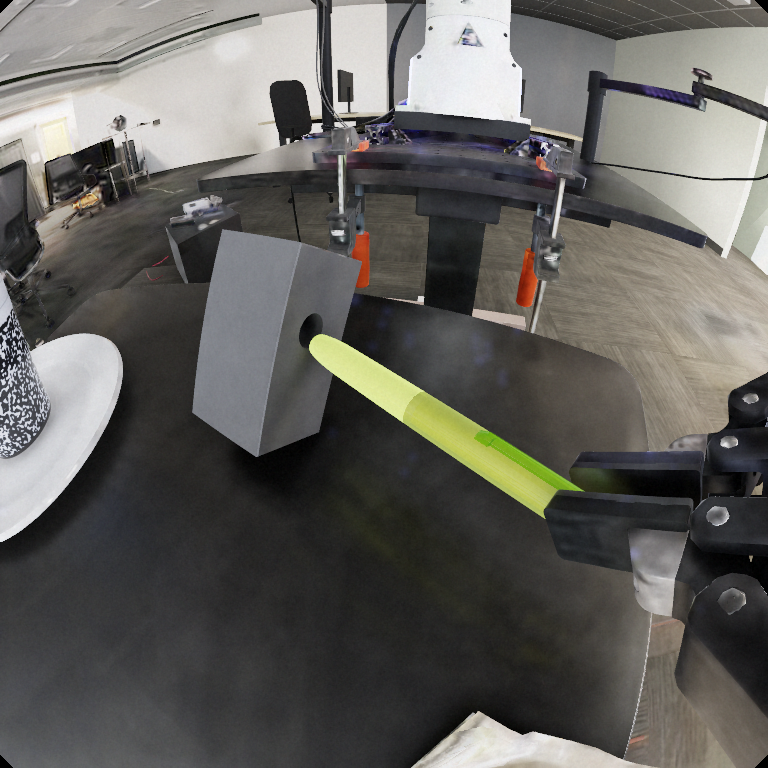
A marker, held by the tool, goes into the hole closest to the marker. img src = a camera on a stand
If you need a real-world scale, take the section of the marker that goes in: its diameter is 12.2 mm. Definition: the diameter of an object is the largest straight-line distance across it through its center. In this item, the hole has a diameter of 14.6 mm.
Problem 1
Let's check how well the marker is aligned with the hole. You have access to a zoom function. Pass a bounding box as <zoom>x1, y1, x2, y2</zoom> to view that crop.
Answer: <zoom>280, 260, 420, 400</zoom>
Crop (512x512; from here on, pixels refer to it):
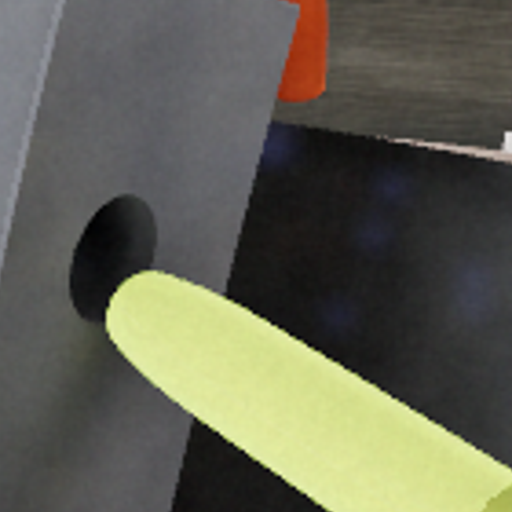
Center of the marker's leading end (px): (134, 306)
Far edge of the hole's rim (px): (148, 273)
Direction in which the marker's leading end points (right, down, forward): [-0.73, -0.47, 0.50]
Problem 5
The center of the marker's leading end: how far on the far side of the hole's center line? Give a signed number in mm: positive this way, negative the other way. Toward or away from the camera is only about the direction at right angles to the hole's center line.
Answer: 3.8
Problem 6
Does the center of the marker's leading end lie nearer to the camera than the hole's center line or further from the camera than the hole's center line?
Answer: Further
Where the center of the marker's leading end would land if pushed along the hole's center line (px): (119, 300)
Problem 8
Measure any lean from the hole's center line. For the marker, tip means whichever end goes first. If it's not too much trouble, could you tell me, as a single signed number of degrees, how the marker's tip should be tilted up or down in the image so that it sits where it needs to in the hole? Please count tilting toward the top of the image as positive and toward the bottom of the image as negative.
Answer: -9°
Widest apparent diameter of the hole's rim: 135 px
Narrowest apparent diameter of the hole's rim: 77 px
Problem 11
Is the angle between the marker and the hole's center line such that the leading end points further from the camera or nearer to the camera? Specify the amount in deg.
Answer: Further, 9°
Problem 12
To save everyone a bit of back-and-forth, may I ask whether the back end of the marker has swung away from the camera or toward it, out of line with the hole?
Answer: Toward
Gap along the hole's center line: 2.1 mm
